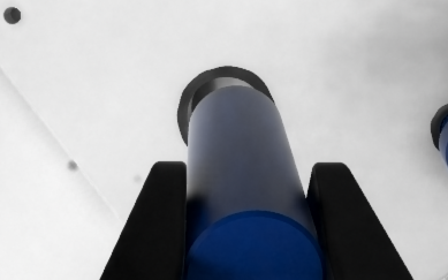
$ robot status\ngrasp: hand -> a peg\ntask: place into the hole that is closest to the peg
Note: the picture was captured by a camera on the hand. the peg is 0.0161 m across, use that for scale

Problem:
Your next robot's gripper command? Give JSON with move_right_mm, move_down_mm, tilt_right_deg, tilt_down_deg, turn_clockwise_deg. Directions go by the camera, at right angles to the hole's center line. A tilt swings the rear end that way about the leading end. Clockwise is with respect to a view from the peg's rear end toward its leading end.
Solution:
{"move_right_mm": -4.7, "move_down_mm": 5.8, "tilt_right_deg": -7, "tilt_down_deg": -5, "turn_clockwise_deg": 0}

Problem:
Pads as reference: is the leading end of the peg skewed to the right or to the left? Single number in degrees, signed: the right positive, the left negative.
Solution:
0
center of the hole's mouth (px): (226, 116)
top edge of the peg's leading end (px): (235, 84)
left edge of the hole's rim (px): (186, 115)
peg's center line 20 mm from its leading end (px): (241, 176)
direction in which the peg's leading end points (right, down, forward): [-0.05, -0.18, 0.98]

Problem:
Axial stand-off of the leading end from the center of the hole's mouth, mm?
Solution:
Unclear when looking along the axis: about 28 to 47 mm. A side view would settle it.
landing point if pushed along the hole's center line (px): (248, 90)
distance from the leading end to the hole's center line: 7.4 mm
